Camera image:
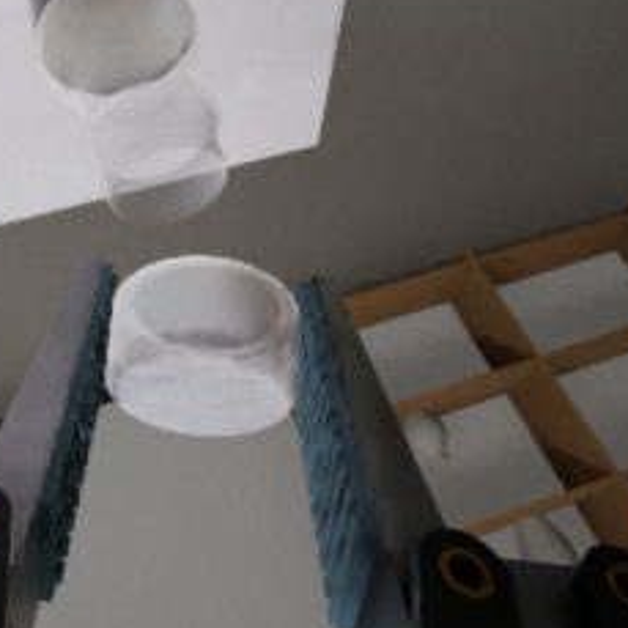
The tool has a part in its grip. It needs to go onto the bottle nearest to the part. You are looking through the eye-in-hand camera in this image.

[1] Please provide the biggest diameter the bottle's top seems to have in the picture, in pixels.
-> 126 px
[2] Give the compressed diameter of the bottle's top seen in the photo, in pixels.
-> 75 px
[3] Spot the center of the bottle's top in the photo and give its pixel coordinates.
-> [166, 179]
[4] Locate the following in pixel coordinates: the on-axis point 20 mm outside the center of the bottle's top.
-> [187, 241]
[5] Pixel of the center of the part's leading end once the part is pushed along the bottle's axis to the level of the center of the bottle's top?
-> [163, 184]
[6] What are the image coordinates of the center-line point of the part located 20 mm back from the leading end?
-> [200, 395]
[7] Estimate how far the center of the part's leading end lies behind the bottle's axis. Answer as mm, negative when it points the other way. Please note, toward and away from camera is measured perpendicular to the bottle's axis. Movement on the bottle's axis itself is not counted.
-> +1
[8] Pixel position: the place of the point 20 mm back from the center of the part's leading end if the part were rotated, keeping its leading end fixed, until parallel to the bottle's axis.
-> [234, 397]
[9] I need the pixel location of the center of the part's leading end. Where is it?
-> [205, 310]
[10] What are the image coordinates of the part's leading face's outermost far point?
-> [216, 358]
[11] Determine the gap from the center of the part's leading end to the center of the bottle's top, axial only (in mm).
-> 38 mm
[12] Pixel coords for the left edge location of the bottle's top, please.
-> [106, 200]
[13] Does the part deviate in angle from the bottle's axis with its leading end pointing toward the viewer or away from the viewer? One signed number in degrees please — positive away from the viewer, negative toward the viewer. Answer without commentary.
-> +11
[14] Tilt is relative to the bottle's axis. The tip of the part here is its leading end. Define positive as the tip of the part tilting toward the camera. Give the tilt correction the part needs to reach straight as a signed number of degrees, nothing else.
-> 11
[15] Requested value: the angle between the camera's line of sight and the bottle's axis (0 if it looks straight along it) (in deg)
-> 54°
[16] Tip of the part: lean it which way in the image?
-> Left
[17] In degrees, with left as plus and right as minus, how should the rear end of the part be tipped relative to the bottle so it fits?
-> -19°
